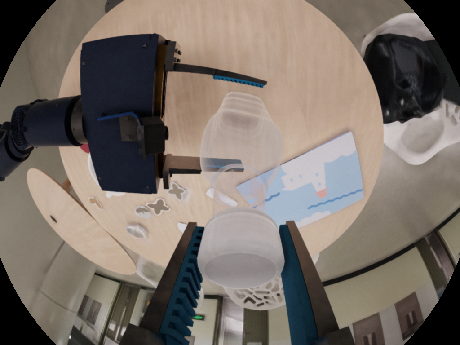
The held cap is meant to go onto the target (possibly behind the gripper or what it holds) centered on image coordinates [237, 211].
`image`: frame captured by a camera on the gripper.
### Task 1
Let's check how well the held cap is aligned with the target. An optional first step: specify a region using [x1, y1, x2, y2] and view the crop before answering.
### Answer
[180, 170, 310, 300]
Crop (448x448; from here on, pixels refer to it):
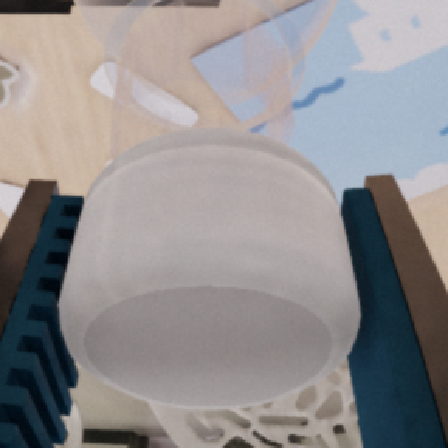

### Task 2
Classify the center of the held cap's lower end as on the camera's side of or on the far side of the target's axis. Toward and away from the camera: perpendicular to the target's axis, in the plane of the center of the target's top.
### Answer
far side

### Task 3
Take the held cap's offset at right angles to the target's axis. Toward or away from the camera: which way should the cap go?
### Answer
Toward the camera

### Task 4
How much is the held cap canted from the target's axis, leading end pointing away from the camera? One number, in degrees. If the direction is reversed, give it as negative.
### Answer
8

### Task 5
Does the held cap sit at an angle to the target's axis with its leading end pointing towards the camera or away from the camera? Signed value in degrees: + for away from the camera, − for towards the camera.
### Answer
8

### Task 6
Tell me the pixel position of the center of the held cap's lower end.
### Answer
(211, 215)

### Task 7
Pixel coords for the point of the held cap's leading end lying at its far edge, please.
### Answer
(207, 286)

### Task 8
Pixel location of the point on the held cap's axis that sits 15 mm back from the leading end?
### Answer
(209, 307)

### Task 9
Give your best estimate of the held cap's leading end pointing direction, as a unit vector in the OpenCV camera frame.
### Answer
[0.06, -0.43, 0.90]

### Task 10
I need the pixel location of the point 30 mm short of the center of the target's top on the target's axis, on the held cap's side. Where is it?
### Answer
(188, 334)

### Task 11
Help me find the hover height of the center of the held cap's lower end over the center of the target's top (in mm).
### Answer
11.7

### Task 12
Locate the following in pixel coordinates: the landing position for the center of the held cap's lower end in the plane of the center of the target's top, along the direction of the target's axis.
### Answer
(213, 150)

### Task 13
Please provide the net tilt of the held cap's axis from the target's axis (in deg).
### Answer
8
